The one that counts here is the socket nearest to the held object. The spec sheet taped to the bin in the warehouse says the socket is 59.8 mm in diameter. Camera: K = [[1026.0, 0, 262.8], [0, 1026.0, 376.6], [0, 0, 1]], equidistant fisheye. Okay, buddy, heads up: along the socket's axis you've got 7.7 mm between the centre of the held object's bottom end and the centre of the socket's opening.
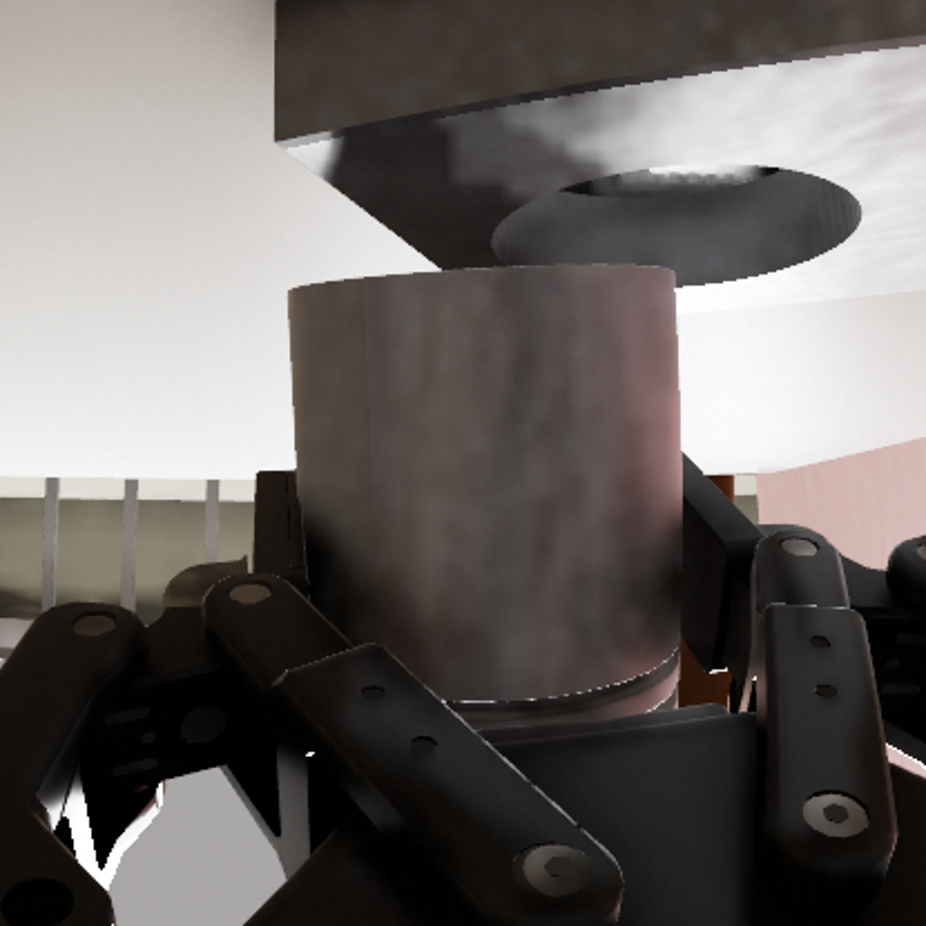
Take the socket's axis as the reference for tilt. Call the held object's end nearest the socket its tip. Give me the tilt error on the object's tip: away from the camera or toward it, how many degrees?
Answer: Toward the camera, 13°
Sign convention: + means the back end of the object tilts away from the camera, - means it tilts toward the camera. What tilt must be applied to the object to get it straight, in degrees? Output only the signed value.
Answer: -13
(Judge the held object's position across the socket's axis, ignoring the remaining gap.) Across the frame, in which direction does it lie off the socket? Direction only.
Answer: left
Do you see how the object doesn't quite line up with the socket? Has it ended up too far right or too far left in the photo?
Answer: It's ended up too far left.
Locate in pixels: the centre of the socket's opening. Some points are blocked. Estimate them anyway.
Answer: [677, 237]
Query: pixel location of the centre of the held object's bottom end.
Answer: [480, 281]
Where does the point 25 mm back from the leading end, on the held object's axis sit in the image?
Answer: [488, 446]
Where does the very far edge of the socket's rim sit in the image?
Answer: [667, 288]
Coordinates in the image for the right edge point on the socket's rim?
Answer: [857, 228]
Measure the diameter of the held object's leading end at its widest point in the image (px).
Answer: 387 px
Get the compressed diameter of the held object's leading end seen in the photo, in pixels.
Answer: 22 px
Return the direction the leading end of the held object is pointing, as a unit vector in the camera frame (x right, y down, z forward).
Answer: [-0.05, -1.00, -0.03]
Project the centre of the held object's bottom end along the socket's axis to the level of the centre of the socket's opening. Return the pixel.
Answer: [478, 232]
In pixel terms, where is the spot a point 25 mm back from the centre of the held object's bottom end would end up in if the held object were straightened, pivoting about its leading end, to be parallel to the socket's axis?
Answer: [485, 446]
